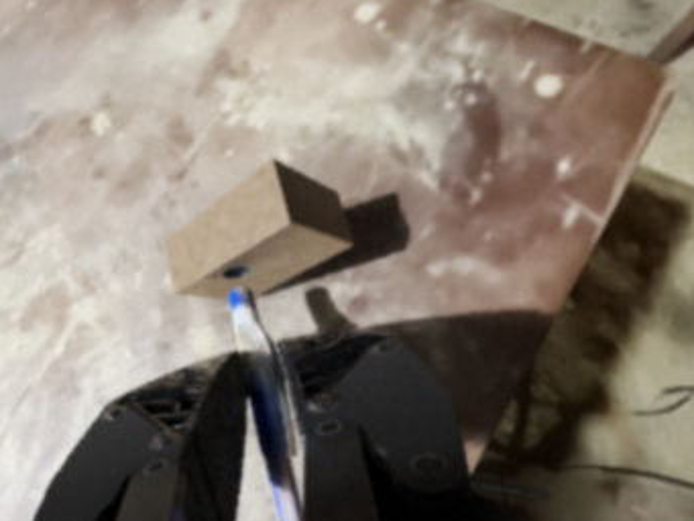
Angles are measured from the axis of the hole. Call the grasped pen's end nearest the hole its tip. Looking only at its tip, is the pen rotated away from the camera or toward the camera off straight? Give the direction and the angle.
Away from the camera, 11°
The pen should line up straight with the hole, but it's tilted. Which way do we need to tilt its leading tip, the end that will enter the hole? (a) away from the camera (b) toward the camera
b
